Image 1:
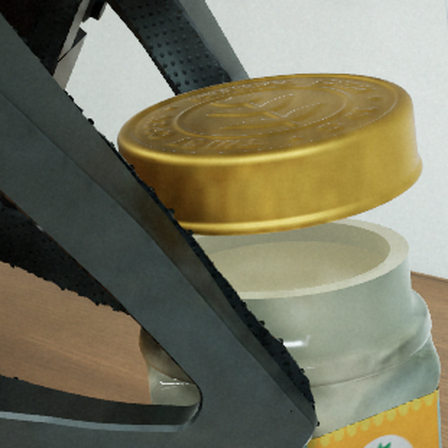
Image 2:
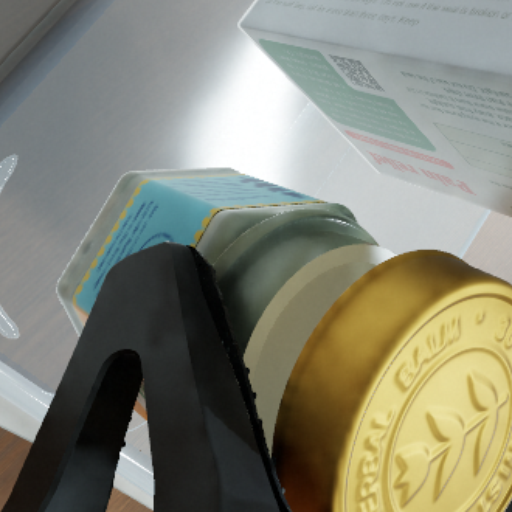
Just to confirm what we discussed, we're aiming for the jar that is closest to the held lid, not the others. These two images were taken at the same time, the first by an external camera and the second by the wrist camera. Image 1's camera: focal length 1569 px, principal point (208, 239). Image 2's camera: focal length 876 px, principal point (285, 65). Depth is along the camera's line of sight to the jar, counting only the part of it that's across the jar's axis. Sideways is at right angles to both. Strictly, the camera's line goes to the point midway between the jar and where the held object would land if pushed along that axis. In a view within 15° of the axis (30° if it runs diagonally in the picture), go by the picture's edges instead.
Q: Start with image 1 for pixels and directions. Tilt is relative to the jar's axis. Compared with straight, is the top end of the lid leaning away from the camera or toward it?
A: Toward
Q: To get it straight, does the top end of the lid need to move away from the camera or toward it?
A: Away
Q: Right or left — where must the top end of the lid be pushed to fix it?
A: It must be pushed to the right.
